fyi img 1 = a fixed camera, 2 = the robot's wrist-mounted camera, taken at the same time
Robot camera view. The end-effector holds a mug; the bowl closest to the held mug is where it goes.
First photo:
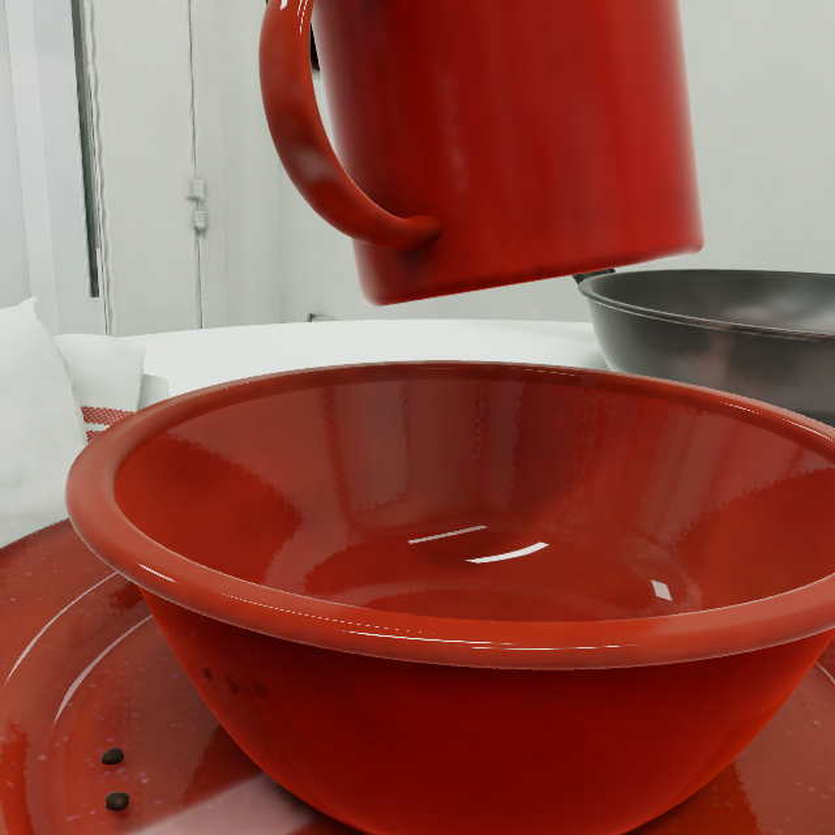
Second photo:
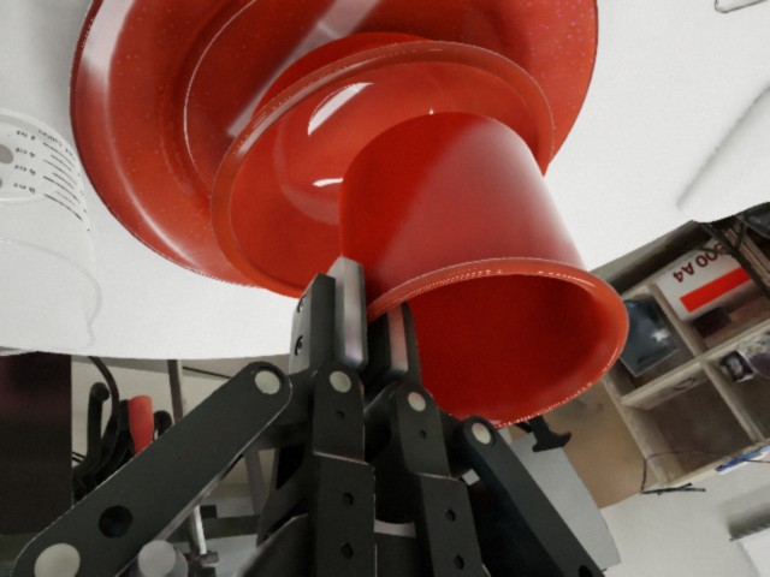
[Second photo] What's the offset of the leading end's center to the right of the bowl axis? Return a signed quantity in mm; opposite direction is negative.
20.1

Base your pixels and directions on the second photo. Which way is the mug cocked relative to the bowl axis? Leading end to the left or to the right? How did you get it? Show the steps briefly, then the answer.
Leading end at (437, 196)
50 mm back along its center line: (460, 290)
If it were straight, that would be at (484, 297)
The difference has a component of 20.5 px to the left
At about 2.87 px/mm, that's 20.5 / 2.87 = 7.1 mm
Its tail end leans asin(7.1 / 50) = 8° that way, so its leading end points to the right
Final answer: Right

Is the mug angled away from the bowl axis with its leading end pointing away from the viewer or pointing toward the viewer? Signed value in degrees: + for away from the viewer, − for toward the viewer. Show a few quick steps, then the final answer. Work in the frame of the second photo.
If it were straight, the mug would be seen about 52° from end-on
It's seen about 41° from end-on
Its tail end leans 52 - 41 = 11° toward the viewer, so its leading end points away from the viewer
Final answer: 11

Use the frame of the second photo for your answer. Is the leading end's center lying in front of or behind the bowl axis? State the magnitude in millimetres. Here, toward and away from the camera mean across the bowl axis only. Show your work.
The second photo: leading end at (437, 196), bowl at (389, 203)
The first photo: leading end at (530, 281), bowl at (484, 446)
Let g be the gap along the axis, d the offset away from the second photo's camera, and s the offset to the right in the second photo
s ≈ 20.1 mm
In the second photo it looks 5.0 mm out along the axis: 0.78 g + 0.63 d - 0.03 s = 5.0
In the first photo it looks 39.3 mm out along the axis: 0.95 g - 0.28 d + 0.11 s = 39.3
Solving: g = 30.5 mm, d = -28.9 mm
Final answer: In front, 28.9 mm
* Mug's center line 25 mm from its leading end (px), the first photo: (514, 174)
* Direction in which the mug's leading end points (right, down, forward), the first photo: [0.16, 0.98, 0.13]
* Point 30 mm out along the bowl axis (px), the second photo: (409, 251)
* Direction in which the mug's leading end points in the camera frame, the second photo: [-0.10, -0.75, 0.65]
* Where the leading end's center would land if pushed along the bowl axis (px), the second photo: (412, 146)
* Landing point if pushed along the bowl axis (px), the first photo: (522, 406)

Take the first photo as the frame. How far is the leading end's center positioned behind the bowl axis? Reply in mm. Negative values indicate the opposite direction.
34.2

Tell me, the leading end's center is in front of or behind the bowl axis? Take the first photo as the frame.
Behind
